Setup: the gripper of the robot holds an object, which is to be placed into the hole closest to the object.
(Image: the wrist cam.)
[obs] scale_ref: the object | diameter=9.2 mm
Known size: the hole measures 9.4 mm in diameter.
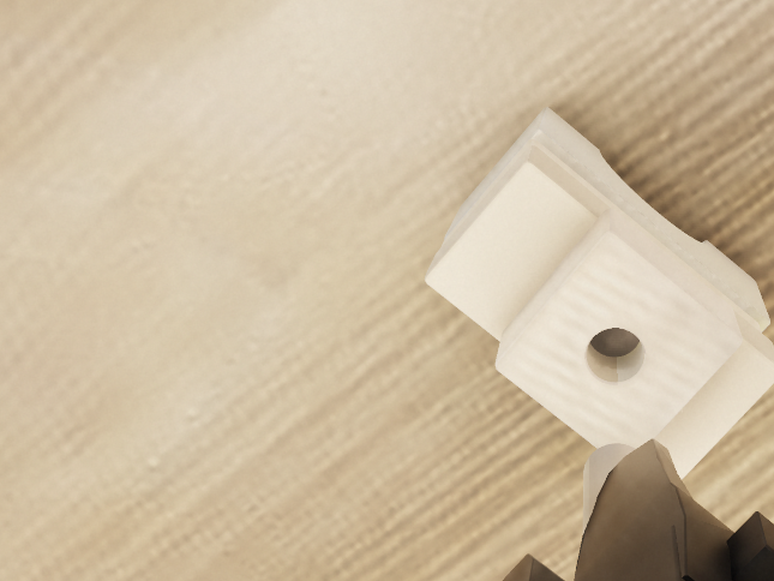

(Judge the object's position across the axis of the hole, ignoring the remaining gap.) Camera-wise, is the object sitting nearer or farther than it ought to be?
farther
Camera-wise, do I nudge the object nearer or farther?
nearer
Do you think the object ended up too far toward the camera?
No
